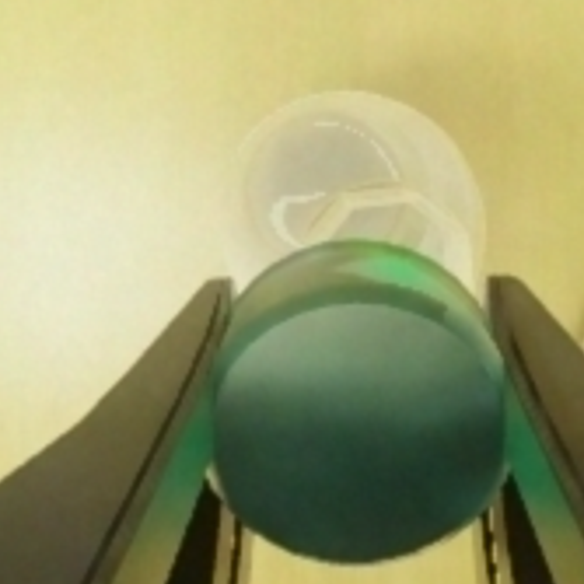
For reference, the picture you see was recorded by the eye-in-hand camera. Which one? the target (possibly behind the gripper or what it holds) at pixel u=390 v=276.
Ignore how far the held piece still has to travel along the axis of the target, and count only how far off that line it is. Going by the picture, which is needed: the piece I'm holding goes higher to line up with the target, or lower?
higher
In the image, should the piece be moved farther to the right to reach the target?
Yes
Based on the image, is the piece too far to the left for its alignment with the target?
Yes
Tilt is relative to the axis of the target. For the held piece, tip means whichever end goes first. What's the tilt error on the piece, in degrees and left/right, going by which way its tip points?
4° right
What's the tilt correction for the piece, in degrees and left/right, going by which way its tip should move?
4° left
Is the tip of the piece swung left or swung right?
It's swung right.
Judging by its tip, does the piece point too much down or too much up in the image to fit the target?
up
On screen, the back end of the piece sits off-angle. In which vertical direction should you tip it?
Up
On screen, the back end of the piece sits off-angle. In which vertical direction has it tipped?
Down
